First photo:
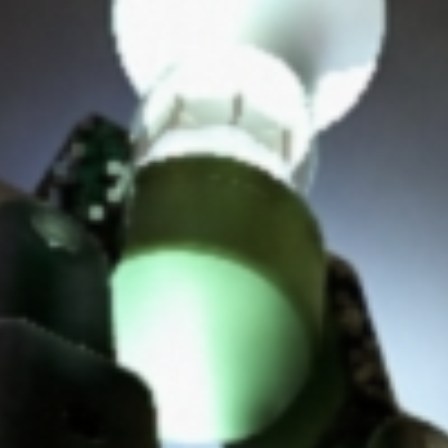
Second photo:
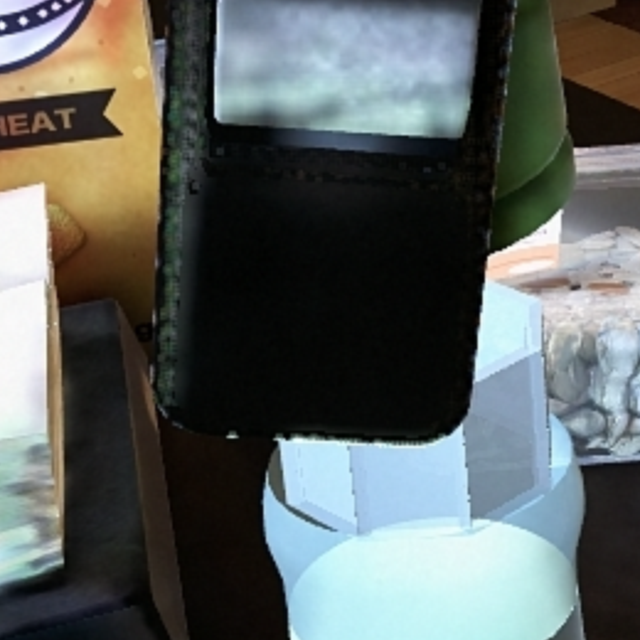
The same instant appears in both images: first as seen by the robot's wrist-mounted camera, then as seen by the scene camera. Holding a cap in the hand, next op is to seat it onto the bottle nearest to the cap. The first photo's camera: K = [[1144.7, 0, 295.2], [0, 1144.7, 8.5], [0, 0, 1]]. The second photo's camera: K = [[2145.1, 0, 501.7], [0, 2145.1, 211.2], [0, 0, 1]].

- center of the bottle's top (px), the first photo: [211, 204]
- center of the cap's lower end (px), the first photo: [206, 254]
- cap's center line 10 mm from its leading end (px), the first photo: [194, 312]
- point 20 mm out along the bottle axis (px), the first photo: [192, 297]
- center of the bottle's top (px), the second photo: [407, 331]
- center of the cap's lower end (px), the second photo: [396, 201]
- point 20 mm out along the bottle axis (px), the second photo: [384, 89]
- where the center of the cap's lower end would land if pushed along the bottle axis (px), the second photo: [409, 334]
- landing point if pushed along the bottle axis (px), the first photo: [215, 206]

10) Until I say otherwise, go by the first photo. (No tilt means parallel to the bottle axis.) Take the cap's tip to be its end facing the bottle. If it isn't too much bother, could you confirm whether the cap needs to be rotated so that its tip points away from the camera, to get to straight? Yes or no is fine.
Yes

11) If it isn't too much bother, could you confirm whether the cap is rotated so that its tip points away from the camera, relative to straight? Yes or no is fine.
No

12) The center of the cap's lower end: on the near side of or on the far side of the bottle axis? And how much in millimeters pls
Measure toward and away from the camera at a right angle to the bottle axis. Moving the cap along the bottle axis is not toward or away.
0 mm

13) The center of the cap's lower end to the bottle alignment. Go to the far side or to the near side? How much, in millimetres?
0 mm

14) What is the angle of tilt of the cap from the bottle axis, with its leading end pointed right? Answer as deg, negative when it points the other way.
0
